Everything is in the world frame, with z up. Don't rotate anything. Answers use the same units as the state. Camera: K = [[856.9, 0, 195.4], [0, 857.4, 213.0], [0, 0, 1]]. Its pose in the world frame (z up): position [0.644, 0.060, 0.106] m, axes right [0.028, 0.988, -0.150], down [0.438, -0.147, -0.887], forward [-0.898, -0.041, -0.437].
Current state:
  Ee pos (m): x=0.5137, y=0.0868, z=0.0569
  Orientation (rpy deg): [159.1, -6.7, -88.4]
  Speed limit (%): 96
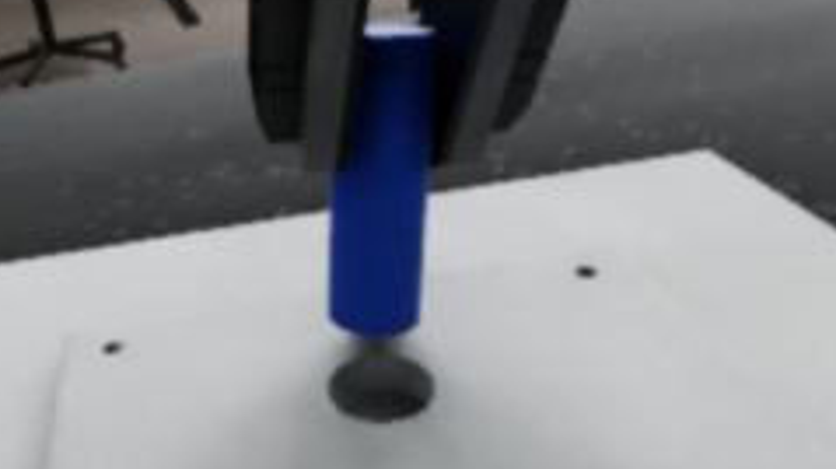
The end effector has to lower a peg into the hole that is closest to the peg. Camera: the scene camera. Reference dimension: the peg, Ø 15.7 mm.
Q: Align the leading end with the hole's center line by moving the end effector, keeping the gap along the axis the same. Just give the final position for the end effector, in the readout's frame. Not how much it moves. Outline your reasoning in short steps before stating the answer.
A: Now at x=0.5137, y=0.0868, z=0.0569
Move by x=0.0113, y=-0.0016, z=0.0000
x: 0.5137 + 0.0113 = 0.5250
y: 0.0868 - 0.0016 = 0.0852
z: 0.0569 + 0.0000 = 0.0569
Answer: x=0.5250, y=0.0852, z=0.0569
